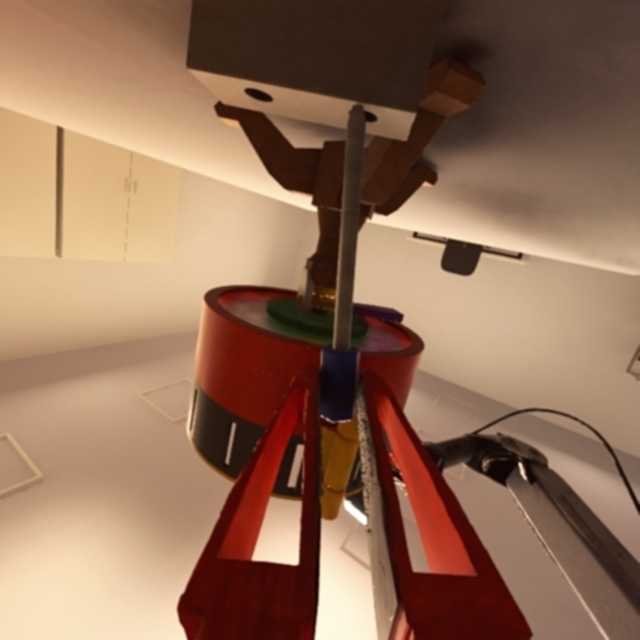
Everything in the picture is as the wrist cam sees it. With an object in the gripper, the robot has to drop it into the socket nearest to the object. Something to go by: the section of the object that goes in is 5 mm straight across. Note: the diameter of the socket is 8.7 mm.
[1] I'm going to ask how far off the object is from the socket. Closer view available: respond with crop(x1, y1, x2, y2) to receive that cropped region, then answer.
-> crop(240, 10, 450, 220)
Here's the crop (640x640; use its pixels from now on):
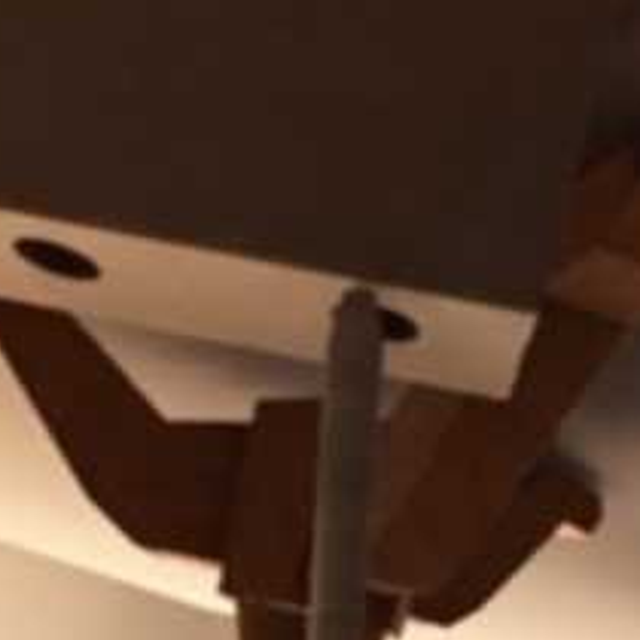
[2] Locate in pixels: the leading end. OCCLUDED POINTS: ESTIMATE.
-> [358, 294]
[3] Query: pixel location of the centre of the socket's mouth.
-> [375, 323]
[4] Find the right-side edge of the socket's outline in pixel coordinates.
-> [420, 334]
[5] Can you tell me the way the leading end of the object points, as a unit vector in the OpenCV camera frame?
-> [0.05, -0.98, -0.21]
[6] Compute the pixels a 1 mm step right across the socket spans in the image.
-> 10.6
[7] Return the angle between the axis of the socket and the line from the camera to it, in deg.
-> 72
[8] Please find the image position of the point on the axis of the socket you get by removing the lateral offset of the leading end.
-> [372, 337]
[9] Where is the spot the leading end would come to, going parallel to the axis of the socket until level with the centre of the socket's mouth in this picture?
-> [362, 279]
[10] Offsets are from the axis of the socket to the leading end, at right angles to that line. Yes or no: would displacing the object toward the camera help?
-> No
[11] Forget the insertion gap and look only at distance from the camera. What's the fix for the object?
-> Move it away from the camera.
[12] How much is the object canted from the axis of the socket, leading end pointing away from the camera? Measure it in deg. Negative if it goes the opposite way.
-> 3
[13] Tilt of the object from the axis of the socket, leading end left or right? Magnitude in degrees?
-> 10° left
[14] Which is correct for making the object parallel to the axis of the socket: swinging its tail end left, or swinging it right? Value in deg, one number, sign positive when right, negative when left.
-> -10
